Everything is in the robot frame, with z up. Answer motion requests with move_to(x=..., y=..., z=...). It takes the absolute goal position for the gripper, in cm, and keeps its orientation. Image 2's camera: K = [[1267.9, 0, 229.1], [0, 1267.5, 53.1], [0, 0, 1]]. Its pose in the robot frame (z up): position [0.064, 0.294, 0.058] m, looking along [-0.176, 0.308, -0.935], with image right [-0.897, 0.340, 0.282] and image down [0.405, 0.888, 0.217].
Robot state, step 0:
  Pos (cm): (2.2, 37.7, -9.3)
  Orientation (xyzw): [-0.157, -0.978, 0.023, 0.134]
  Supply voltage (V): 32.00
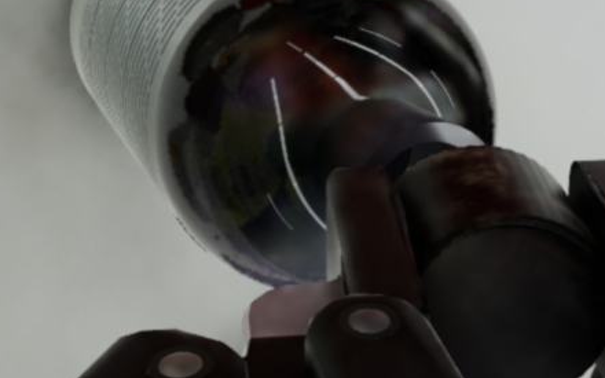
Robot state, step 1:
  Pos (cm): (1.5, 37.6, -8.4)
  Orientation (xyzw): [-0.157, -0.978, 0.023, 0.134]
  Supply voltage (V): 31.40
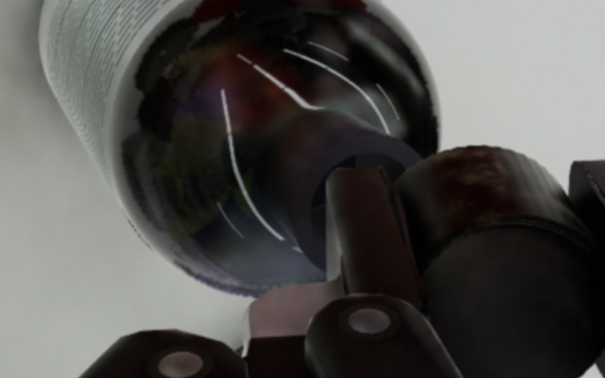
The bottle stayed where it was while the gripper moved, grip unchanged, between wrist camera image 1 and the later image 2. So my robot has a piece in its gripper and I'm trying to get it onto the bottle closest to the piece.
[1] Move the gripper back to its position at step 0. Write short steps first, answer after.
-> Now at (1.5, 37.6, -8.4)
Move by (0.7, 0.1, -0.9)
x: 1.5 + 0.7 = 2.2
y: 37.6 + 0.1 = 37.7
z: -8.4 - 0.9 = -9.3
So: move_to(x=2.2, y=37.7, z=-9.3)
